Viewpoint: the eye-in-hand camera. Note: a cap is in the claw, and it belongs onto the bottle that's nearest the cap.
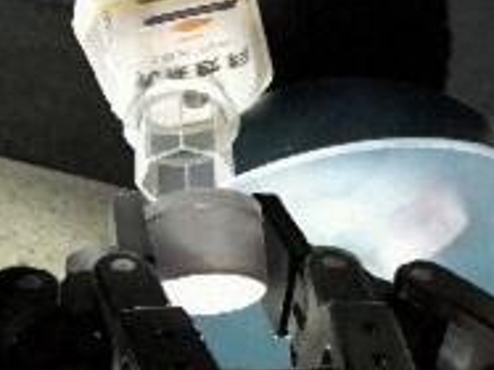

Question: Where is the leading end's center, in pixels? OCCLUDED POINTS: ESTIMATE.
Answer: [199, 214]

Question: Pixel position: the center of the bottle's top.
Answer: [185, 181]

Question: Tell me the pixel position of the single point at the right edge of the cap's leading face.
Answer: [261, 210]

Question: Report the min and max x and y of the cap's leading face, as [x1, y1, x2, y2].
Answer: [137, 186, 261, 238]

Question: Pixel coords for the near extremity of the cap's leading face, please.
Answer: [199, 186]

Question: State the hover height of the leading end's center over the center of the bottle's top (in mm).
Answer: 11.5

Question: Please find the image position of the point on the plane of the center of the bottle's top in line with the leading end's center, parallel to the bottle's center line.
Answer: [197, 180]

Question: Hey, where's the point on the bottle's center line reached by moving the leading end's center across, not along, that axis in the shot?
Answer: [186, 215]

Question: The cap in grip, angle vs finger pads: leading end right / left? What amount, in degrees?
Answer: 0.6° right

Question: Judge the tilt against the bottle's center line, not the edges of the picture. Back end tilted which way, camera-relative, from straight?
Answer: Away from the camera.

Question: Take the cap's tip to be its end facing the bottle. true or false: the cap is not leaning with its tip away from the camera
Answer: true
